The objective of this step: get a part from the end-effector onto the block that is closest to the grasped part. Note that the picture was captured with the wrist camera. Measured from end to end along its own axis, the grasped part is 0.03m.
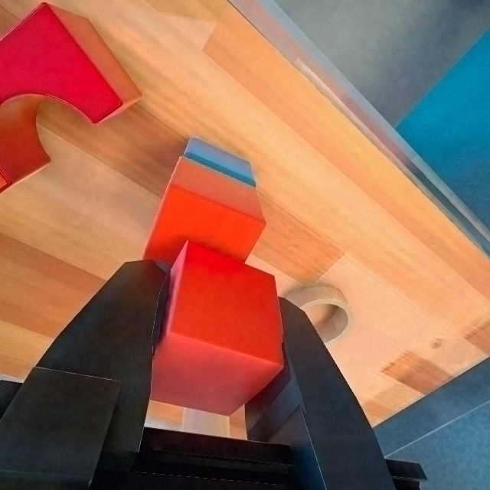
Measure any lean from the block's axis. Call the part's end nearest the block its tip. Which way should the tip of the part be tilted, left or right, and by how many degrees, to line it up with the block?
Left, 1.9 degrees

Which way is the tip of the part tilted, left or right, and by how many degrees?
Right, 1.9 degrees
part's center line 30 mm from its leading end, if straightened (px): (210, 372)

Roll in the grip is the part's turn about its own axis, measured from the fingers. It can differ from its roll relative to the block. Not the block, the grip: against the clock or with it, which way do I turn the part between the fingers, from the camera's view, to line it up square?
against

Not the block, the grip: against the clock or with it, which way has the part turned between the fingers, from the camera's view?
with
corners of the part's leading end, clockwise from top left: (187, 238), (275, 274), (230, 327), (152, 302)
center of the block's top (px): (183, 284)
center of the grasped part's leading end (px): (211, 288)
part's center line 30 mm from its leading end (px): (204, 380)
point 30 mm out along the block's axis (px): (171, 366)

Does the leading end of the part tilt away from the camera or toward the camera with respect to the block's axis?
toward

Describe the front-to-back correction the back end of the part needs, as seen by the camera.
Leaning toward the camera
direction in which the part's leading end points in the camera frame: [-0.03, -0.61, 0.79]
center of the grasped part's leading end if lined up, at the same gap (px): (183, 288)

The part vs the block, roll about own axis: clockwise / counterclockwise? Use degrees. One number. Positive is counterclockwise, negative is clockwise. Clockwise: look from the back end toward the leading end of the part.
-4.0

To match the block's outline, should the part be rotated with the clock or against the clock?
against
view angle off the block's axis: 39.5 degrees
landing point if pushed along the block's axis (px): (212, 285)
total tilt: 6.6 degrees
